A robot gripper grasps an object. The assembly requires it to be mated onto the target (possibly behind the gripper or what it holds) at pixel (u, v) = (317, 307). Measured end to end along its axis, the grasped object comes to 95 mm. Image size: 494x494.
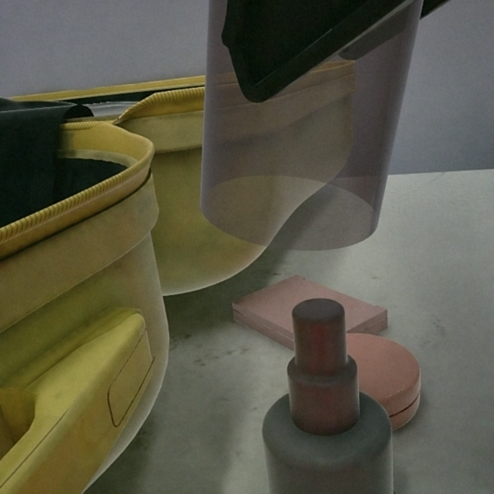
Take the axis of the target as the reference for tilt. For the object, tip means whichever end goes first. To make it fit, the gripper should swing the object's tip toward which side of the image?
Right
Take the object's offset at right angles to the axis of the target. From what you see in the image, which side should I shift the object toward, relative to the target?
The right
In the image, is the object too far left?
Yes
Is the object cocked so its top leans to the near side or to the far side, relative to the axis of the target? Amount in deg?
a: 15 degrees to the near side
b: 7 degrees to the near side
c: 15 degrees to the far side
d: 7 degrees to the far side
b
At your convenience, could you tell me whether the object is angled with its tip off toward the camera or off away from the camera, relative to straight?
Away
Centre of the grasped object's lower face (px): (288, 208)
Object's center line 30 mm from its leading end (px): (301, 101)
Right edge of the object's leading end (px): (377, 216)
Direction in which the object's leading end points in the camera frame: [-0.07, 0.88, 0.47]
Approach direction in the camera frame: [0.10, 0.93, 0.35]
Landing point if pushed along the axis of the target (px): (297, 308)
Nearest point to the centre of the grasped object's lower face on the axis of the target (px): (311, 206)
